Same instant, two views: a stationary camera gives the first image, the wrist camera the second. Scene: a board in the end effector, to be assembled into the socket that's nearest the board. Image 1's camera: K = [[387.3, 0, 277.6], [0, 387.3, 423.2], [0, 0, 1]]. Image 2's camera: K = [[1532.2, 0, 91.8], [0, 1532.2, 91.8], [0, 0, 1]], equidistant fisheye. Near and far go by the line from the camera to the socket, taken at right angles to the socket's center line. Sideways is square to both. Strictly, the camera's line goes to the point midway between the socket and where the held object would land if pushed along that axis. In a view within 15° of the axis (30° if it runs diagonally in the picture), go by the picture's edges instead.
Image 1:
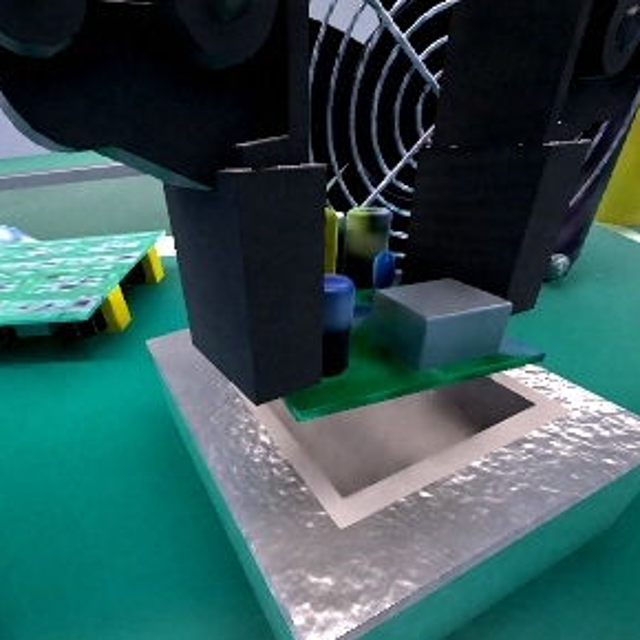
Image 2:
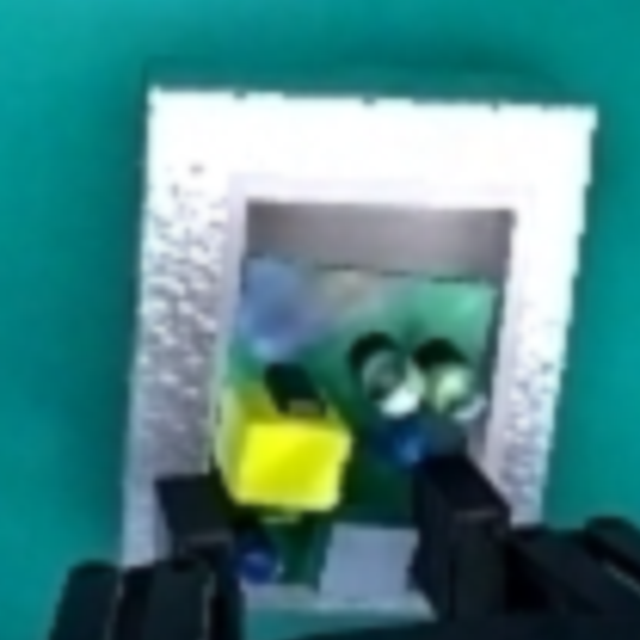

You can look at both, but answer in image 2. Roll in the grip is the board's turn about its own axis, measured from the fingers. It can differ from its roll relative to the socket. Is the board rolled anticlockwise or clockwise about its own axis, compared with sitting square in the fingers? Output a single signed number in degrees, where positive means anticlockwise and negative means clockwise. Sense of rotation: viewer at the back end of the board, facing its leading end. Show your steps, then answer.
Across its leading end, its midline runs from [215, 420] to [459, 442]
Square in the fingers, that would run from [213, 441] to [462, 422]
So it's rolled about 10° clockwise
Final answer: -10
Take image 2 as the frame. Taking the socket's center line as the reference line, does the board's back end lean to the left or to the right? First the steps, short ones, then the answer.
Leading end at [340, 432]
10 mm back along its center line: [357, 460]
If it were straight, that would be at [350, 462]
The difference has a component of 7.2 px to the right
At about 7.48 px/mm, that's 7.2 / 7.48 = 1.0 mm
Its back end leans asin(1.0 / 10) = 6° that way, so its leading end points to the left
Final answer: right
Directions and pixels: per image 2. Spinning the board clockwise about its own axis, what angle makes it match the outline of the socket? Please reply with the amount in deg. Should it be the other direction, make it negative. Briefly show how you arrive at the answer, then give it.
Across its leading end, its midline runs from [215, 420] to [459, 442]
Matched to the socket, that would run from [213, 433] to [461, 430]
So it's rolled about 6° clockwise
Final answer: -6
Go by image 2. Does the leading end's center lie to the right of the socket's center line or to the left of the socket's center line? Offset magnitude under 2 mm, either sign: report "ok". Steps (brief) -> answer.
Leading end at [340, 432], socket at [366, 372]
Gap along the axis ≈ 14.3 mm
Pushed straight in, it lands at [326, 393]
Its miss has a component of 44.7 px to the left
Scale that way ≈ 6.74 px/mm
Offset = 44.7 / 6.74 = 6.6 mm
Final answer: left
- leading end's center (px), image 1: [340, 321]
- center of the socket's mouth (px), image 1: [353, 371]
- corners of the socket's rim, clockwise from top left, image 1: [220, 348], [359, 303], [536, 404], [342, 499]
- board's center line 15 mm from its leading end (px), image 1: [347, 223]
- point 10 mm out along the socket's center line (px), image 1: [355, 327]
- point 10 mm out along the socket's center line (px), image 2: [377, 398]
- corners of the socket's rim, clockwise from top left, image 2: [247, 199], [516, 209], [473, 527], [220, 523]
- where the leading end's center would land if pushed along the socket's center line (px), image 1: [339, 389]
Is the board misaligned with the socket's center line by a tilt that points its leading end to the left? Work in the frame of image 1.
yes
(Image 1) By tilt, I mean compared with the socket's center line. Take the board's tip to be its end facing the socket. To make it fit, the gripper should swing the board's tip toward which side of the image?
Right
